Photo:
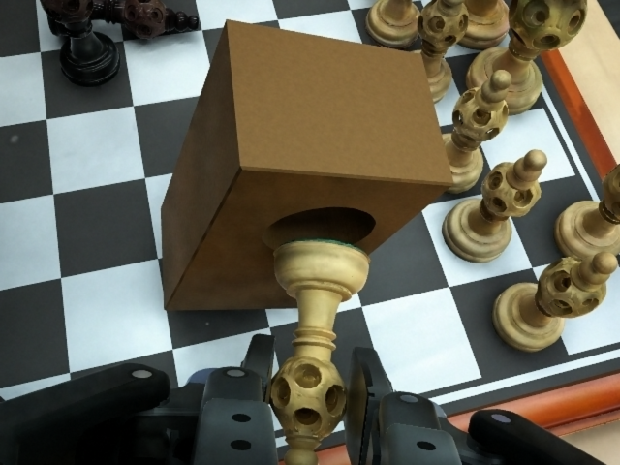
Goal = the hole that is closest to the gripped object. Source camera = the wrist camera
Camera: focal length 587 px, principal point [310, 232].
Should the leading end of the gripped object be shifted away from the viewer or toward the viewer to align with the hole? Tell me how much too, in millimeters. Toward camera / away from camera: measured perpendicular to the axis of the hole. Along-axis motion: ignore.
toward, 8.8 mm

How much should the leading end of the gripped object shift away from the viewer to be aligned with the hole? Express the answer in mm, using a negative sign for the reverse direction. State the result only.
-8.8

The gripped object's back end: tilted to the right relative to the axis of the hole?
no

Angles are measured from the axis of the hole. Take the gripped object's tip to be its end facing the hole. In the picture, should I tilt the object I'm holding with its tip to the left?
Yes

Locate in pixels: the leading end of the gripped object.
[322, 255]

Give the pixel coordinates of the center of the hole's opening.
[319, 232]

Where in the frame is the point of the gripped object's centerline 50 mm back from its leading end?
[307, 427]

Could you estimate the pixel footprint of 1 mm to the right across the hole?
3.4

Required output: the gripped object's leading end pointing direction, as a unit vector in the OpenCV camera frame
[0.09, -0.92, 0.38]

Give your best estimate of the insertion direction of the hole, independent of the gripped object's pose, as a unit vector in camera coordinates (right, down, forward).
[-0.13, -0.91, 0.39]

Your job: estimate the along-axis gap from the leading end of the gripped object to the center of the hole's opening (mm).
3.8 mm

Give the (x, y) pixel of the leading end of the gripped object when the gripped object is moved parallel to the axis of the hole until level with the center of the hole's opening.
[320, 243]

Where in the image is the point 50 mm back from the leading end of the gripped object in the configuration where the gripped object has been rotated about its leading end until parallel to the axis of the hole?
[347, 426]

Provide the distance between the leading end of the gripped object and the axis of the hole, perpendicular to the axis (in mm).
8.8 mm
